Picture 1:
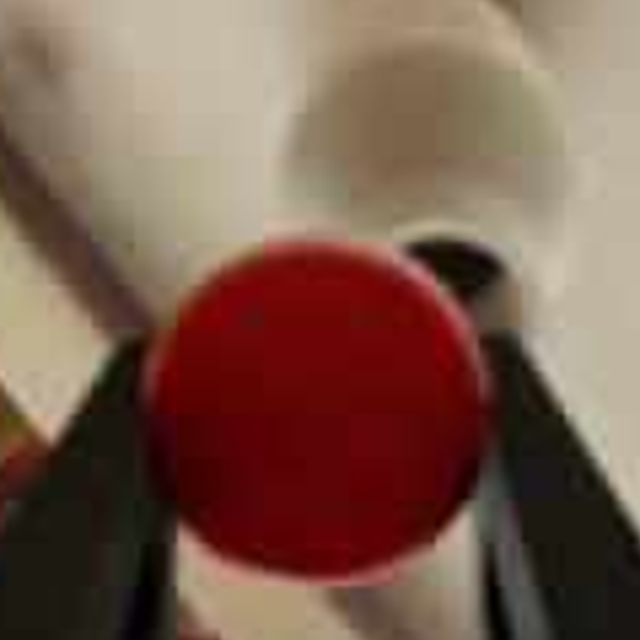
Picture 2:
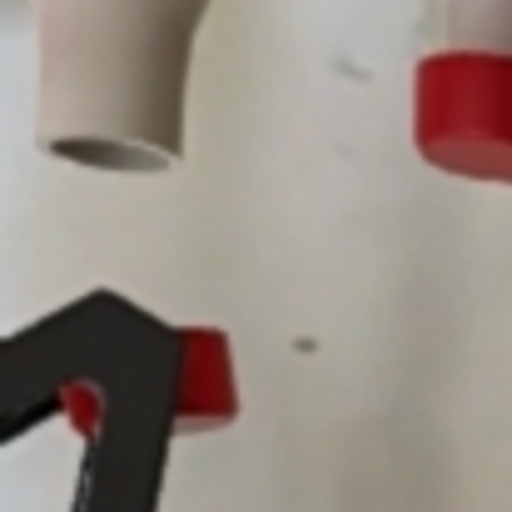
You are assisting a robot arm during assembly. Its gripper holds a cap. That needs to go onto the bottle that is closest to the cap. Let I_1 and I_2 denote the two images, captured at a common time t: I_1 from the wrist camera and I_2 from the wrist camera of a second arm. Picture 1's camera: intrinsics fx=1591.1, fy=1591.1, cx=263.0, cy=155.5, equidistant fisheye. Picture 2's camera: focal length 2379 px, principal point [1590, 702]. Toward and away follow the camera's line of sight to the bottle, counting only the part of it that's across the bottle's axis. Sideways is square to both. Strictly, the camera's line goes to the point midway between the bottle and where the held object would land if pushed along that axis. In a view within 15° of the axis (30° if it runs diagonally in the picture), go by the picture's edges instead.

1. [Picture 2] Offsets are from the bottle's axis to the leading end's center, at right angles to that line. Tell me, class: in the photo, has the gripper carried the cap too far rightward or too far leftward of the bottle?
It has carried it too far rightward.
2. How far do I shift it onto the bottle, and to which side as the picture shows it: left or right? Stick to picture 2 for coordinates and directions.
6.0 mm to the left
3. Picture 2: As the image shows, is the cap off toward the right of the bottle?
Yes
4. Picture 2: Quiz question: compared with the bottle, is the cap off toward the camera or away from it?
Toward it
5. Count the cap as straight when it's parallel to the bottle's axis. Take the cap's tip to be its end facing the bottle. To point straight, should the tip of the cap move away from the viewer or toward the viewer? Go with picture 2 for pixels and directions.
away
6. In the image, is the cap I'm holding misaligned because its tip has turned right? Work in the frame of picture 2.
No
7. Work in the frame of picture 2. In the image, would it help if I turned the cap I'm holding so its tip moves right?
Yes
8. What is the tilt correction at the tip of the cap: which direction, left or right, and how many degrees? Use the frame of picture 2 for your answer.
Right, 12°
